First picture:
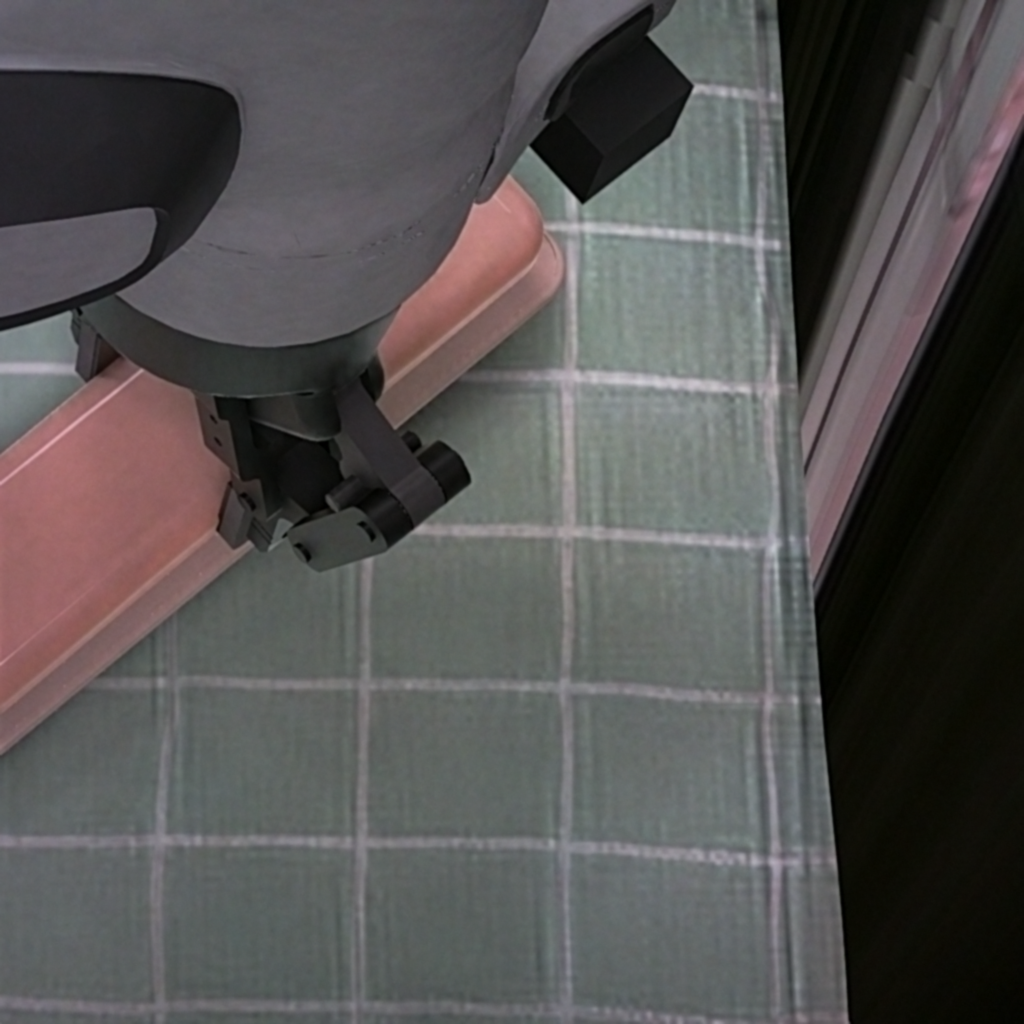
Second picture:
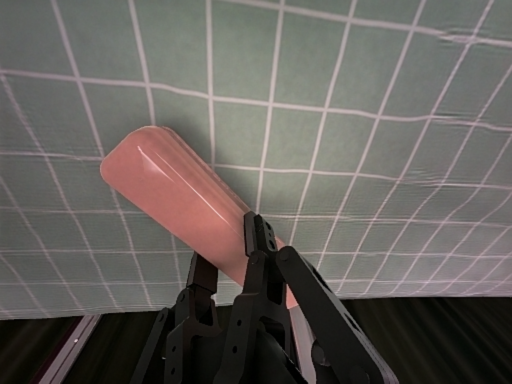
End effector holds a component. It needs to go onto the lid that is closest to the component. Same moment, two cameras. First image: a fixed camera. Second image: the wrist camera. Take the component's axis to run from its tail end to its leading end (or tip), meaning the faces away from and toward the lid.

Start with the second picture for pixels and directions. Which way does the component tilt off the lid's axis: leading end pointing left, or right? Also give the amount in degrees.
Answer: 3.8° right

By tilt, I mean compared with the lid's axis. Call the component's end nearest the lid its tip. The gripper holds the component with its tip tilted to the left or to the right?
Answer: The tip is tilted to the right.

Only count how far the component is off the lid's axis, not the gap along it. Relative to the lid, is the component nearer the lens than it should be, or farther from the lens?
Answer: Nearer

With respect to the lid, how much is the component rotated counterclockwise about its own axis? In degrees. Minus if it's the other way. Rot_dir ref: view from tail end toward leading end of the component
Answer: -0.2

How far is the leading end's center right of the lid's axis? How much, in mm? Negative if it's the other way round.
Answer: 0.6
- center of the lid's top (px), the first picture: (215, 455)
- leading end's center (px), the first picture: (190, 435)
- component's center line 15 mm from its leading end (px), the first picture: (188, 419)
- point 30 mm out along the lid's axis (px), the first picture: (211, 416)
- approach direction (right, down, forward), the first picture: [-0.04, 0.29, 0.96]
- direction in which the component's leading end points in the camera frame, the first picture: [-0.04, 0.22, 0.97]
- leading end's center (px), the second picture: (231, 233)
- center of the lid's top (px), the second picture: (231, 227)
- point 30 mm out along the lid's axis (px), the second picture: (229, 253)
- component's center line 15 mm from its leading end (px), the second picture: (229, 246)
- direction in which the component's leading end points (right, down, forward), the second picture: [0.00, -0.50, 0.86]
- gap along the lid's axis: 13.1 mm
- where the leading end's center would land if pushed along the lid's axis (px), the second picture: (231, 222)
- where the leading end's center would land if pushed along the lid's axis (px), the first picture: (192, 452)

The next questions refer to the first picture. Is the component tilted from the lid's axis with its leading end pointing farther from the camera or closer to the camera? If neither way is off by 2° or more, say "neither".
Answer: farther

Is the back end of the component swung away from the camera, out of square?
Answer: No

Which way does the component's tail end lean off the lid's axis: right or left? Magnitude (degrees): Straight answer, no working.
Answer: 0.6° left

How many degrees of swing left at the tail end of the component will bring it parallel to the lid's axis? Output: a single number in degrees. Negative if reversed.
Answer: -0.6
